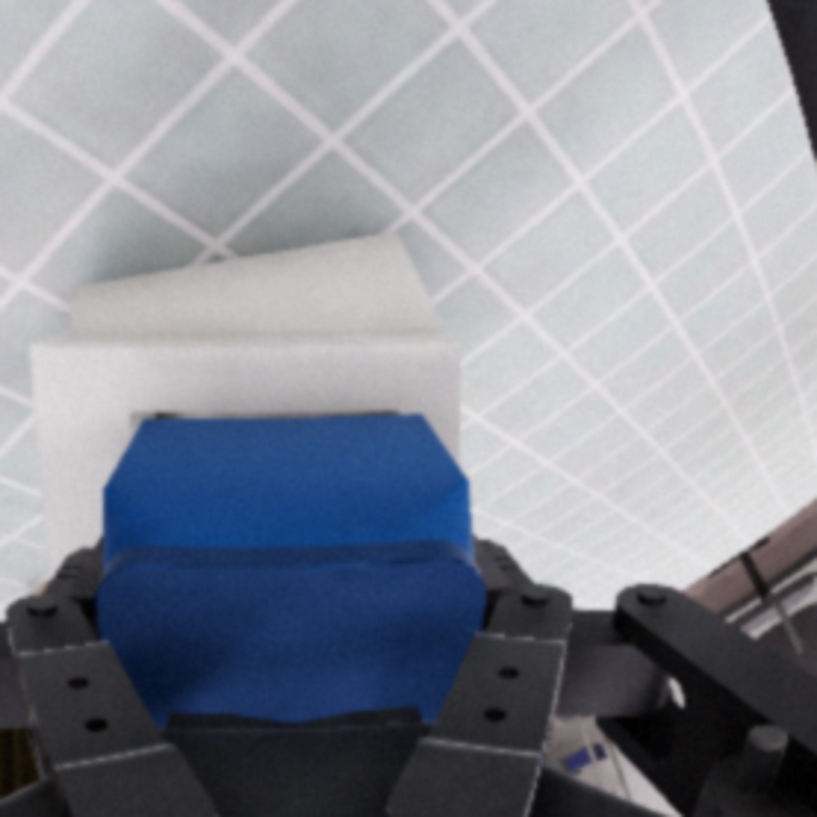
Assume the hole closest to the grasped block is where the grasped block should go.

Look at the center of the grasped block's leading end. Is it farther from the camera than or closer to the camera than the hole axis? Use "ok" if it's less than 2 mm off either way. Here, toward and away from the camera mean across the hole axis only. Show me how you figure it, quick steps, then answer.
Leading end at (285, 544), hole at (265, 540)
Gap along the axis ≈ 9.6 mm
Pushed straight in, it lands at (287, 529)
Its miss has a component of 15.4 px closer to the camera
Scale that way ≈ 3.75 px/mm
Offset = 15.4 / 3.75 = 4.1 mm
Answer: Closer

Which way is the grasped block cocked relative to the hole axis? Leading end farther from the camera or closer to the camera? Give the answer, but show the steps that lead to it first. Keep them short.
Leading end at (285, 544)
50 mm back along its center line: (290, 678)
If it were straight, that would be at (262, 657)
The difference has a component of 16.3 px farther from the camera
At about 4.89 px/mm, that's 16.3 / 4.89 = 3.3 mm
Its rear end leans asin(3.3 / 50) = 4° that way, so its leading end points closer to the camera
Answer: Closer

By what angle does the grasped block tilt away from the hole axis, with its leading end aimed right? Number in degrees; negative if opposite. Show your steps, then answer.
Leading end at (285, 544)
50 mm back along its center line: (290, 678)
If it were straight, that would be at (262, 657)
The difference has a component of 33.3 px right
At about 6.1 px/mm, that's 33.3 / 6.1 = 5.5 mm
Its rear end leans asin(5.5 / 50) = 6° that way, so its leading end points left
Answer: -6

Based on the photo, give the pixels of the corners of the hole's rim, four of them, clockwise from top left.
(129, 411), (401, 410), (395, 651), (146, 645)

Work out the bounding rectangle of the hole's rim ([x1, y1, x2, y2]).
[129, 410, 401, 651]

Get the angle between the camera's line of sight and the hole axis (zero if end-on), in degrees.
23

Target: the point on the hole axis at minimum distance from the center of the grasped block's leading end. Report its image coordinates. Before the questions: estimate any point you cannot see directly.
(261, 555)
